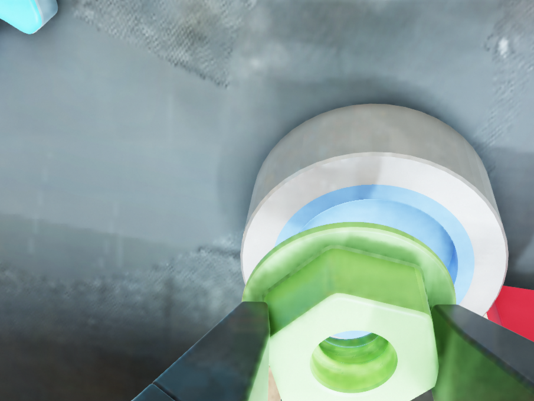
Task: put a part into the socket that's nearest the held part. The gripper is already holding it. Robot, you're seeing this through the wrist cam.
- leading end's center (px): (347, 307)
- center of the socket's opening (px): (371, 269)
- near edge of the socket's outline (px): (371, 198)
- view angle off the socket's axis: 39.1 degrees
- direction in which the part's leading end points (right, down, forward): [0.00, -0.56, 0.83]
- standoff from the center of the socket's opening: 31 mm
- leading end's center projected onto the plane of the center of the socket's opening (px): (349, 202)
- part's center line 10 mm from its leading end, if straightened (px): (346, 352)
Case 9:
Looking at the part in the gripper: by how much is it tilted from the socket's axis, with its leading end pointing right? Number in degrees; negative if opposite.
-4.8
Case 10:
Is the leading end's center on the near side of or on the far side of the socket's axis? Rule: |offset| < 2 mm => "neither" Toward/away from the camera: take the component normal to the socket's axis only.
near side
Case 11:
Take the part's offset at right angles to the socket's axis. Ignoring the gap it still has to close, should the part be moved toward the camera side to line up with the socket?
No
